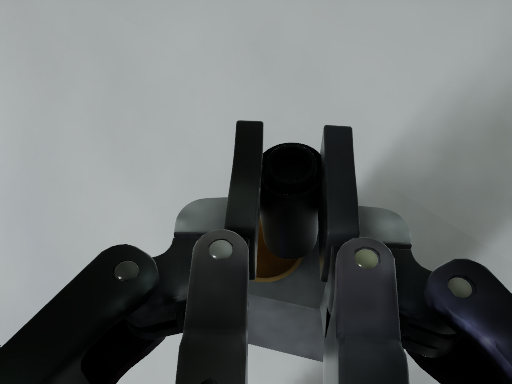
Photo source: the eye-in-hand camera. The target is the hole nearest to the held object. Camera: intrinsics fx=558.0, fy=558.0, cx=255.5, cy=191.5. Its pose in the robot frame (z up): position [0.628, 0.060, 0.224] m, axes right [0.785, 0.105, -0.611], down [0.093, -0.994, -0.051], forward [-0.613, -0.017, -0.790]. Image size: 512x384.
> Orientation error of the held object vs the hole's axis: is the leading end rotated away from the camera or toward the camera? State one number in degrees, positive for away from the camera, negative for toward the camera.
-2.3

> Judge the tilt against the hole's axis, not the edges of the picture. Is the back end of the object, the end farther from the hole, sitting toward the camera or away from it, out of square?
Away from it

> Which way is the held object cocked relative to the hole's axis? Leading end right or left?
left

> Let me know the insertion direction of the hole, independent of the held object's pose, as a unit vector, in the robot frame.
[-0.32, -0.58, -0.75]

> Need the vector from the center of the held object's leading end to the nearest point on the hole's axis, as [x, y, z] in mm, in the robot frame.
[-6.2, -1.7, 4.0]

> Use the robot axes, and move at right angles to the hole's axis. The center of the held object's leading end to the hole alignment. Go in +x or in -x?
-x
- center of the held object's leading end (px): [290, 237]
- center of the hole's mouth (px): [267, 245]
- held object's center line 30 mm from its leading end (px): [291, 172]
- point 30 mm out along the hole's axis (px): [253, 189]
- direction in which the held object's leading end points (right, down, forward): [0.04, 0.64, 0.77]
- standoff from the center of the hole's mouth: 3.5 mm
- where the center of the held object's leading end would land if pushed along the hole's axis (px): [291, 243]
